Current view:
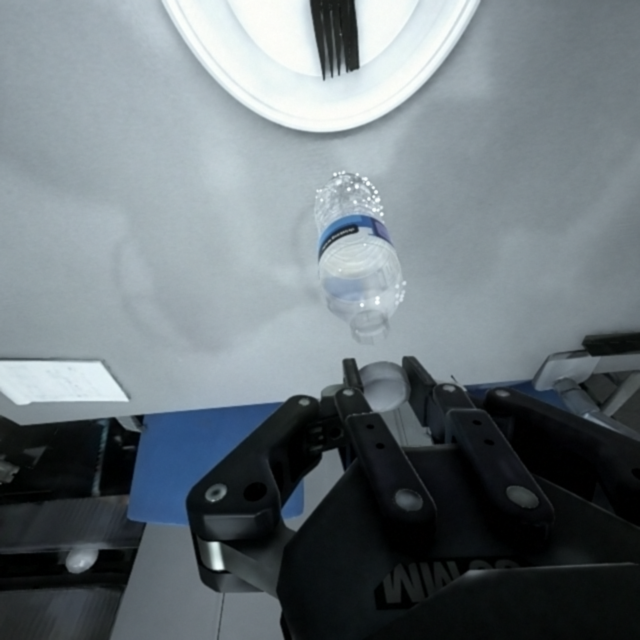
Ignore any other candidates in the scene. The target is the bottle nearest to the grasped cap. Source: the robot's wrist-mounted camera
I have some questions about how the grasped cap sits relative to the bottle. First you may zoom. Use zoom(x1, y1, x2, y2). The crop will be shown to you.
zoom(300, 290, 430, 420)
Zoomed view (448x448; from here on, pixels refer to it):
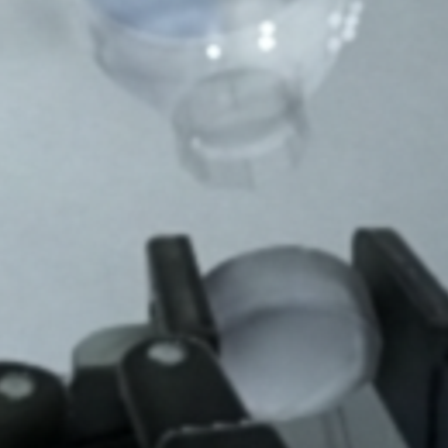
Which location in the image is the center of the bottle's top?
x=244, y=150
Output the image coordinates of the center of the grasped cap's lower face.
x=274, y=305
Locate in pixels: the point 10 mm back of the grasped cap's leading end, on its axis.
x=285, y=356
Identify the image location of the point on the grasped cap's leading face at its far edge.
x=285, y=359
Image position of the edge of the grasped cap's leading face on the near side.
x=261, y=244
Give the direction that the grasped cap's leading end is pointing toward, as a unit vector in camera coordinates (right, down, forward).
[-0.02, -0.63, 0.78]
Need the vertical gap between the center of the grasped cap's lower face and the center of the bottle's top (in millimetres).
31.3
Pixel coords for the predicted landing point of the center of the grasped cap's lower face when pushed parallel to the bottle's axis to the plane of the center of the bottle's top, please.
x=245, y=160
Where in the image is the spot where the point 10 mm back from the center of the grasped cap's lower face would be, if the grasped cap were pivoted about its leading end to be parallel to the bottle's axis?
x=285, y=360
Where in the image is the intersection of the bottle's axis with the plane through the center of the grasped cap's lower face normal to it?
x=274, y=296
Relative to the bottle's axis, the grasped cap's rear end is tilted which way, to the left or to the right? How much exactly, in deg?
1 degree right
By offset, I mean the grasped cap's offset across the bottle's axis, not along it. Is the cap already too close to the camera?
No
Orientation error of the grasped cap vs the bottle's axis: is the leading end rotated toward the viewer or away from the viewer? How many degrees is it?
6 degrees away
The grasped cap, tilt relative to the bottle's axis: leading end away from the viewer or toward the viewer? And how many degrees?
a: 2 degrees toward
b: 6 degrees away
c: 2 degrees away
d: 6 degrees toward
b
